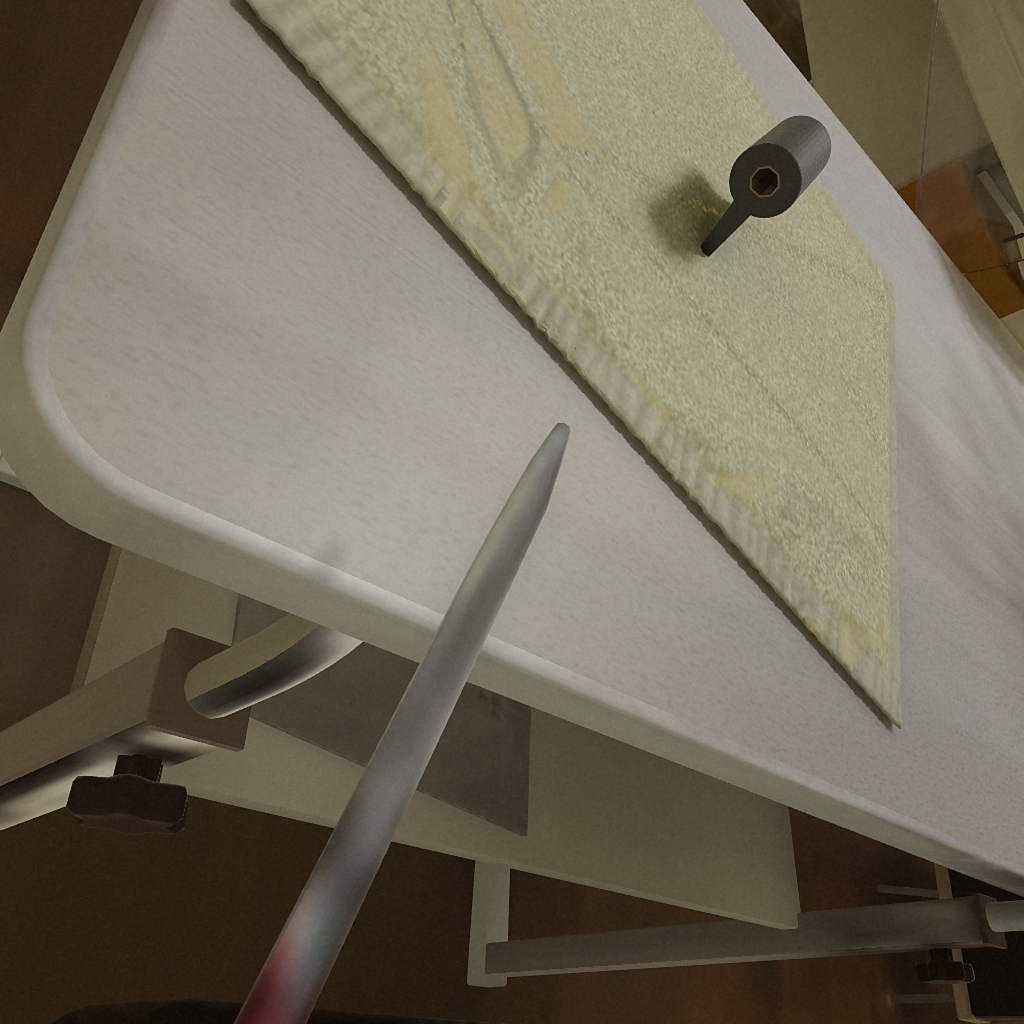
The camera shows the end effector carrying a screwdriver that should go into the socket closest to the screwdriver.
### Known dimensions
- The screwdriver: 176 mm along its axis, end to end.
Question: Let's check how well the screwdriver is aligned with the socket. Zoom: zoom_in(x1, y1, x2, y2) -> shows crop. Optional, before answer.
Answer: zoom_in(370, 100, 950, 680)
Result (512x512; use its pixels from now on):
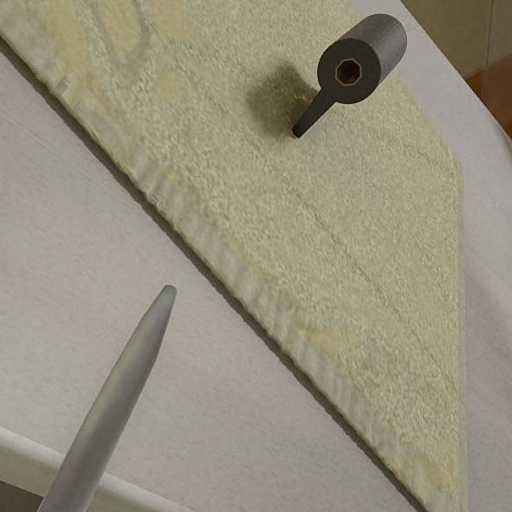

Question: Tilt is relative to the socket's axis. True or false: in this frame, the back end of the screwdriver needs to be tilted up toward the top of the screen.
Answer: True

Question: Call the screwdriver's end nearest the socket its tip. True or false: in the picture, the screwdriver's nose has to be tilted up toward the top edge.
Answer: False

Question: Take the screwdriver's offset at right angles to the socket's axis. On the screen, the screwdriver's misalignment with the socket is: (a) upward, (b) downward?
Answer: (b) downward

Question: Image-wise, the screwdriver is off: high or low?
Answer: Low

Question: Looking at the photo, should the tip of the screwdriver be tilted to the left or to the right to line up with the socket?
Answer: To the right.

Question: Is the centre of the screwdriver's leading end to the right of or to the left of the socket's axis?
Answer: Right

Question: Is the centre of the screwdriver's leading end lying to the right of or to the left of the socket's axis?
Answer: Right
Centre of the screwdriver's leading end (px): (170, 289)
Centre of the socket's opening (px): (348, 72)
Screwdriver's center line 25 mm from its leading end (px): (122, 382)
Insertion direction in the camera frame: [0.43, -0.49, 0.76]
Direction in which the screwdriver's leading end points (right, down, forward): [0.35, -0.67, 0.66]
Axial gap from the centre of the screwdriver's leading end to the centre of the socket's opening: 0.1650 m
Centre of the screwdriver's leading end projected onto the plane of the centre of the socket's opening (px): (364, 82)
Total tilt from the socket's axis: 13°
